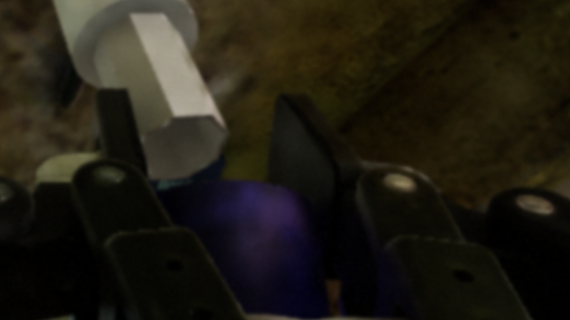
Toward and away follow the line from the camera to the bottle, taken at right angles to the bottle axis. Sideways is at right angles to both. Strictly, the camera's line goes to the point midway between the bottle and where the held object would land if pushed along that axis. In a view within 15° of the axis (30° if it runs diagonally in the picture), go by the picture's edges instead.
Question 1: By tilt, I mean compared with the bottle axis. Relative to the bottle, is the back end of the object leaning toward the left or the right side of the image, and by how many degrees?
Toward the left side, 17 degrees
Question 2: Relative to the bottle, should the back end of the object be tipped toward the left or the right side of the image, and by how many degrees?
Toward the right side, 17 degrees
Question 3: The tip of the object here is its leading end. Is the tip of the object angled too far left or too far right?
Too far right
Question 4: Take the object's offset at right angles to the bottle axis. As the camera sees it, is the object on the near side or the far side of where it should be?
the near side
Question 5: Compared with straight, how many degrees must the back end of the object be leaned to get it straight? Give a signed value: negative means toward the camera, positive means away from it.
-9°
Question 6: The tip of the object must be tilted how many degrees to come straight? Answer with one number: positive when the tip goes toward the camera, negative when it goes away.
-9°
